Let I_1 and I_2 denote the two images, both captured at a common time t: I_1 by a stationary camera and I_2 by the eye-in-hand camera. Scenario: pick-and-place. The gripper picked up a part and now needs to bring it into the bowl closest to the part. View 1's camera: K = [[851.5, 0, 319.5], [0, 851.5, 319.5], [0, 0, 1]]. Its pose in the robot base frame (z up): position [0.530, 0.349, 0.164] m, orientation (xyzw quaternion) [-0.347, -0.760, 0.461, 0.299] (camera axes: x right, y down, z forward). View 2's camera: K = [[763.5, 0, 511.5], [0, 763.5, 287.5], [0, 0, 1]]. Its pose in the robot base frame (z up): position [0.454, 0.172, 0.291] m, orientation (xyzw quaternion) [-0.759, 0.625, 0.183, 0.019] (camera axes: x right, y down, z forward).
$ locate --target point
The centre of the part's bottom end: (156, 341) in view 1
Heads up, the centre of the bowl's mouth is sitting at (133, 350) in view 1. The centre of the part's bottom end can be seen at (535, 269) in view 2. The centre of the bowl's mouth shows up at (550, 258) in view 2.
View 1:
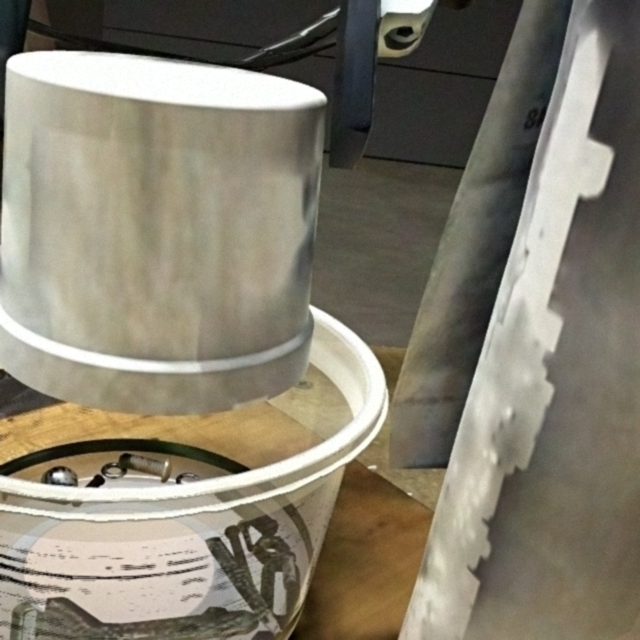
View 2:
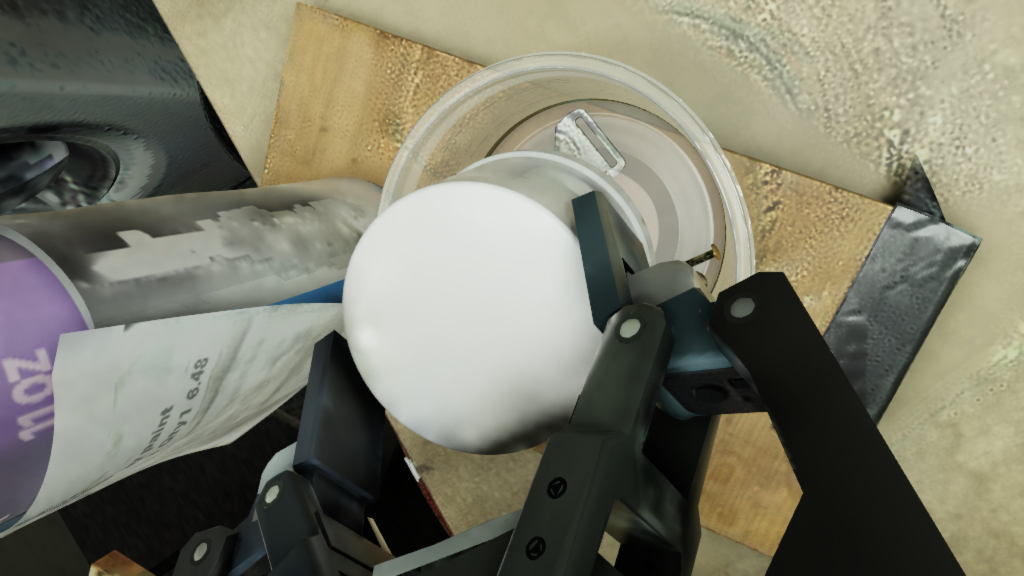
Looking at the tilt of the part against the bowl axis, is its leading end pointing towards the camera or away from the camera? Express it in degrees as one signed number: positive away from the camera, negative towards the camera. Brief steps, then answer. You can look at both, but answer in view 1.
If it were straight, the part would be seen about 64° from end-on
It's seen about 66° from end-on
Its rear end leans 66 - 64 = 2° away from the camera, so its leading end points towards the camera
Answer: -2

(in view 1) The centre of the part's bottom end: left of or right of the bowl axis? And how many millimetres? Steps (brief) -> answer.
Leading end at (156, 341), bowl at (133, 350)
Gap along the axis ≈ 2.5 mm
Pushed straight in, it lands at (155, 350)
Its miss has a component of 22.0 px right
Scale that way ≈ 4.46 px/mm
Offset = 22.0 / 4.46 = 4.9 mm
Answer: Right, 4.9 mm
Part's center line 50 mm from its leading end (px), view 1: (171, 120)
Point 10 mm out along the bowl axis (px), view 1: (135, 310)
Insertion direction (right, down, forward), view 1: [-0.13, 0.91, 0.40]
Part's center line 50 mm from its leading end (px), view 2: (480, 314)
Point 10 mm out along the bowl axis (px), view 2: (541, 264)
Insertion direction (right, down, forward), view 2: [0.30, -0.20, 0.93]
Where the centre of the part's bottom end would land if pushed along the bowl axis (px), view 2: (537, 268)
